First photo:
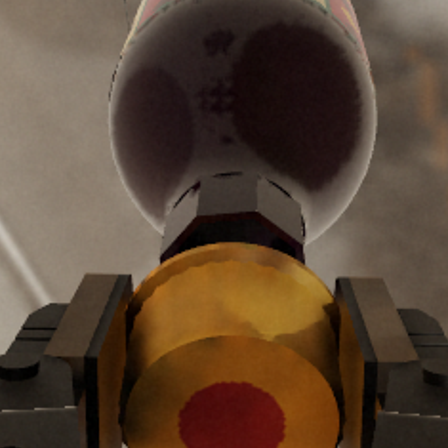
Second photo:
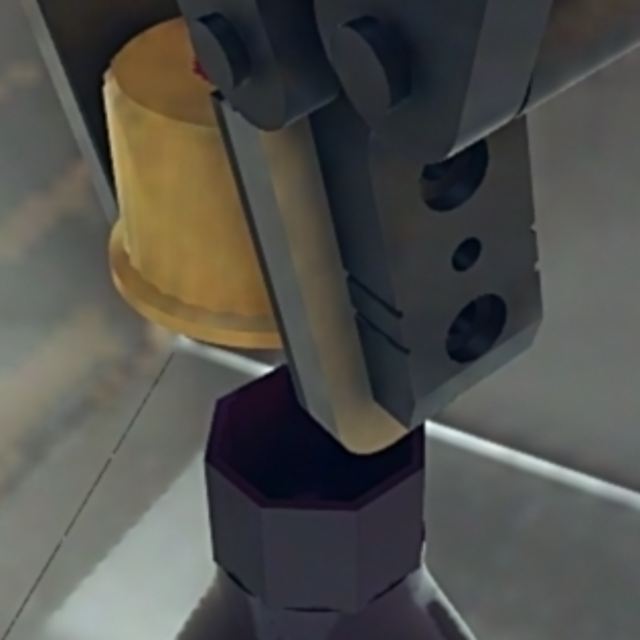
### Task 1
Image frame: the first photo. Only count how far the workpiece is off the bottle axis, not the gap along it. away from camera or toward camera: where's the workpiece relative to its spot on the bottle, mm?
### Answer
toward camera, 3.7 mm
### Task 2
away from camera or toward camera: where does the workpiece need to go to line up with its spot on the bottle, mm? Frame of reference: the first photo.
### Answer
away from camera, 3.7 mm
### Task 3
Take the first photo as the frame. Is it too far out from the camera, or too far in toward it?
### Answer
Too far in toward the camera, 3.7 mm.
